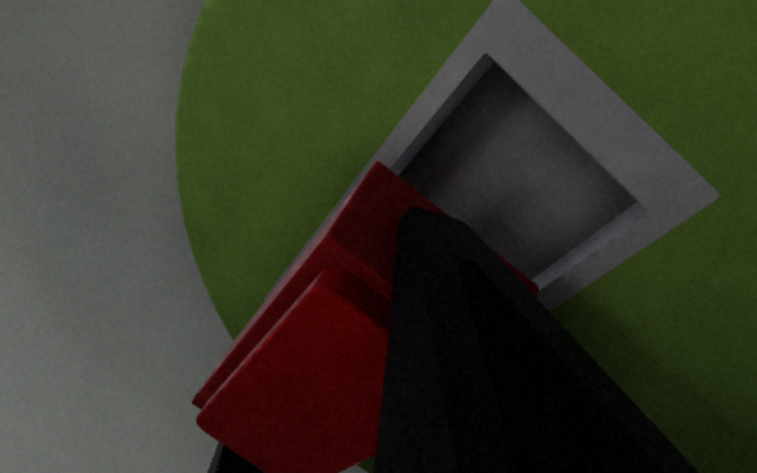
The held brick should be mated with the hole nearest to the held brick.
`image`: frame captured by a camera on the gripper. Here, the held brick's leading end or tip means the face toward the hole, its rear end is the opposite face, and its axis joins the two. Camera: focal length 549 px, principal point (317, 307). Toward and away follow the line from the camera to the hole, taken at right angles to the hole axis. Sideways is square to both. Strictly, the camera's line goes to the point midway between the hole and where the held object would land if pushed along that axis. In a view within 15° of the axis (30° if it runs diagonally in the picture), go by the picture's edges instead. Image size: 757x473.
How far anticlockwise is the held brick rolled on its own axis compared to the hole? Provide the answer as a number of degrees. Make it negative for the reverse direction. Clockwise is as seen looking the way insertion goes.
-1
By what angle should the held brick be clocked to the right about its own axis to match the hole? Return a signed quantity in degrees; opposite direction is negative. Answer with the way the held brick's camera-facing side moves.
-1
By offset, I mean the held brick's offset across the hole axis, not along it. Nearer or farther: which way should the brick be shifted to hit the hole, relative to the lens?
Nearer
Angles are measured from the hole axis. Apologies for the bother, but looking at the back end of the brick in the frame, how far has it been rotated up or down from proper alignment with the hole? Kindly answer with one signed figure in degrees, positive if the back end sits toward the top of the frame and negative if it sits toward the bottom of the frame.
-14°
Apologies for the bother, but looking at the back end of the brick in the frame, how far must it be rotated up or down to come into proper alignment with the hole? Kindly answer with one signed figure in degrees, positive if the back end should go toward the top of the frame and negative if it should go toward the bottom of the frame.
+14°
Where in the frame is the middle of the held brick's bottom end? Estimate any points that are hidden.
(355, 318)
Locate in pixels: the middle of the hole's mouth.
(425, 262)
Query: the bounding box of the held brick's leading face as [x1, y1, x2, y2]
[234, 158, 541, 415]
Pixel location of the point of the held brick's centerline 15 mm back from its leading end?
(324, 376)
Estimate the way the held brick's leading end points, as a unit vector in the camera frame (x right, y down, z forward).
[0.40, -0.67, 0.63]
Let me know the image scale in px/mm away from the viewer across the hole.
4.6
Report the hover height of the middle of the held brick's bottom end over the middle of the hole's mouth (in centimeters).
0.76
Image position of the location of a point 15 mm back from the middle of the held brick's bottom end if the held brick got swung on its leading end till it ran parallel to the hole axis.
(312, 359)
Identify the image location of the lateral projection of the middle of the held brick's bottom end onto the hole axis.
(408, 279)
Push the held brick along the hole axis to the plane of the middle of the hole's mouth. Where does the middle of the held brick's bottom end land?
(373, 301)
